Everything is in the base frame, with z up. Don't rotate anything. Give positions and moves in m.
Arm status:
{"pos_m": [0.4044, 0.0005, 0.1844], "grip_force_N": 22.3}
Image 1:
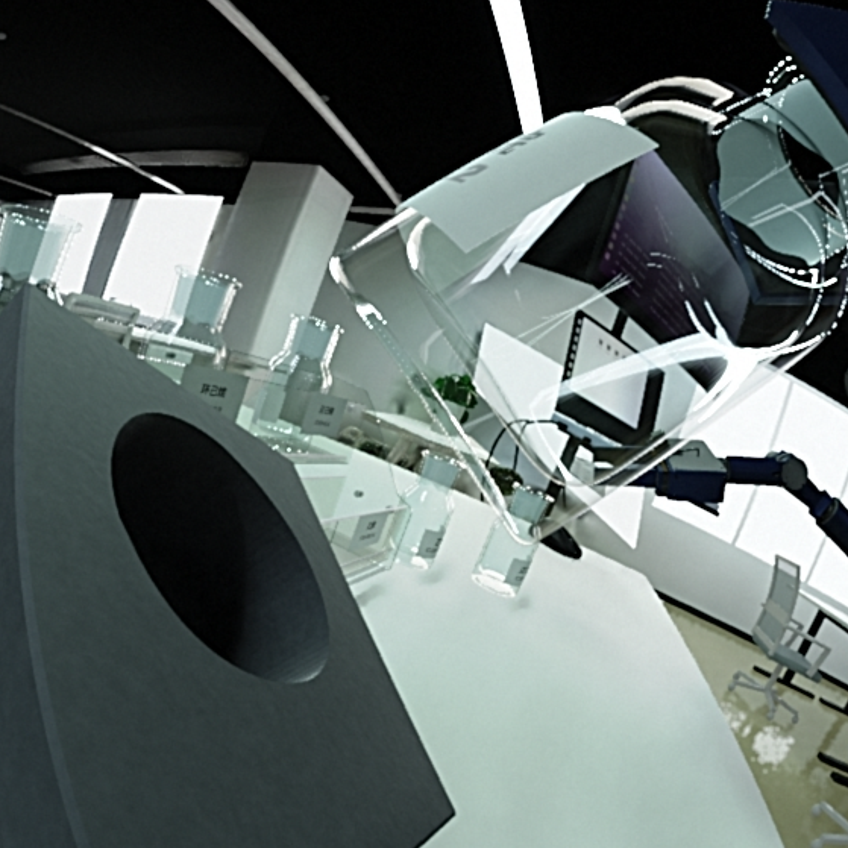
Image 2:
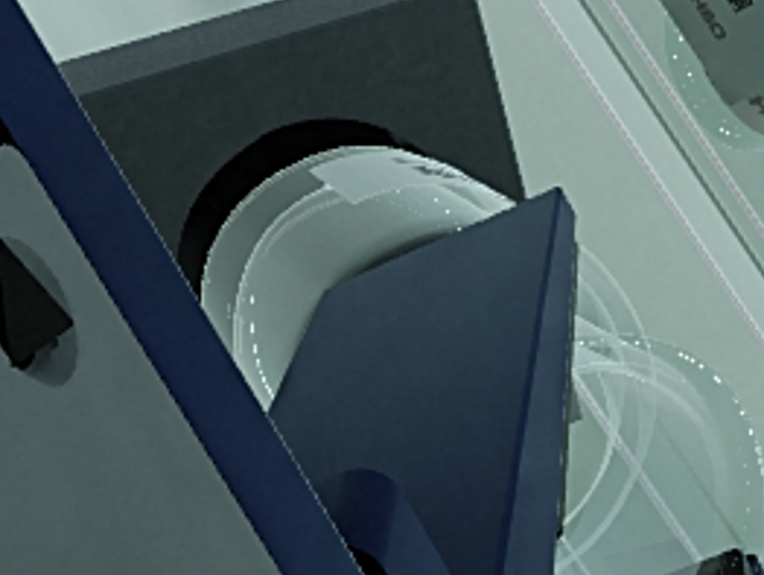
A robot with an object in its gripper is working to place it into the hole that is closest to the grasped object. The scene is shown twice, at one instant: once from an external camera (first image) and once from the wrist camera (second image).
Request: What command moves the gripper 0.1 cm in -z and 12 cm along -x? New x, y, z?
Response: [0.2844, 0.0005, 0.1834]
